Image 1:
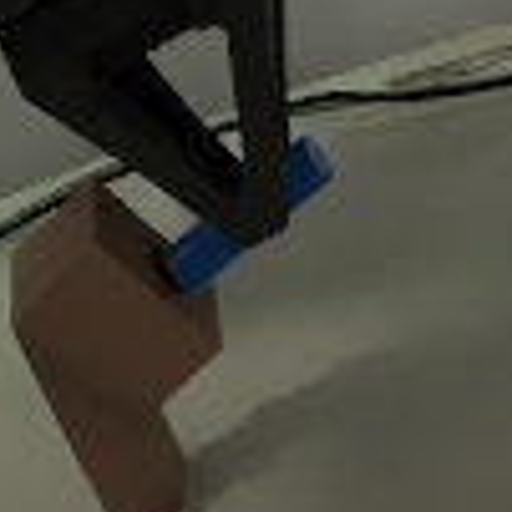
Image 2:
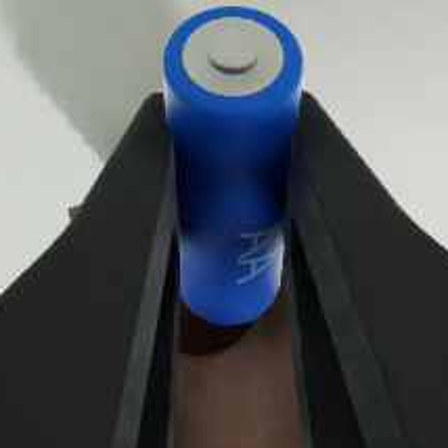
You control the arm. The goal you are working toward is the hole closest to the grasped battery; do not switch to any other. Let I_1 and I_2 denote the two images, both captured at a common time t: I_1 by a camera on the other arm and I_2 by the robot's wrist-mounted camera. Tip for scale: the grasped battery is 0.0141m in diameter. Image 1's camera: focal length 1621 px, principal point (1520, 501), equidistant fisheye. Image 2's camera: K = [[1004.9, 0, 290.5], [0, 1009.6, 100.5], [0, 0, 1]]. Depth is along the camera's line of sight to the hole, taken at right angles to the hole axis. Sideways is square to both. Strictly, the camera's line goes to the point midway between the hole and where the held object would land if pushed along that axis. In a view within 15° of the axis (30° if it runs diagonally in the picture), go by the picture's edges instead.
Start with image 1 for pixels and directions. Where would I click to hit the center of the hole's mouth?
(167, 270)
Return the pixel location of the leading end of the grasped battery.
(179, 273)
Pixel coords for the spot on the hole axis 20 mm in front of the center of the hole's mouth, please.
(220, 222)
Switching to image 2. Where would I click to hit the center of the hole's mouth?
(201, 303)
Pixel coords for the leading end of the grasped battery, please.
(228, 280)
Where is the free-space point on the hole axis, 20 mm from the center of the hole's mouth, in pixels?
(199, 238)
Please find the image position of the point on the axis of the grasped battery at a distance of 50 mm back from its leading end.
(233, 50)
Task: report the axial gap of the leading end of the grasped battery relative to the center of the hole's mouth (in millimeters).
3.6 mm
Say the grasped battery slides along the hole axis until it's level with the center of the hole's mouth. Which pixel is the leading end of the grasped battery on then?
(228, 291)
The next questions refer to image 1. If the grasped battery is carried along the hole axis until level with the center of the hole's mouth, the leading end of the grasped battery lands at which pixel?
(170, 281)
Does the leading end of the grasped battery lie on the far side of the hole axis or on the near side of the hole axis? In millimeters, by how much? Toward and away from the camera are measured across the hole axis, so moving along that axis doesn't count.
near side, 3.3 mm
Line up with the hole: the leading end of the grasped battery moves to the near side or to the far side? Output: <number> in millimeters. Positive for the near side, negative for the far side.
-3.3
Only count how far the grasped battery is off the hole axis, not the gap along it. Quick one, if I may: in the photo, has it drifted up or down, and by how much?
Down, 2.6 mm
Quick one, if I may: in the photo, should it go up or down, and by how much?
Up, 2.6 mm
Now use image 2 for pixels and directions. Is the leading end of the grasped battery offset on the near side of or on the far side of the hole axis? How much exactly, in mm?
far side, 1.8 mm
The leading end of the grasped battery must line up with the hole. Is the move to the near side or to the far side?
near side
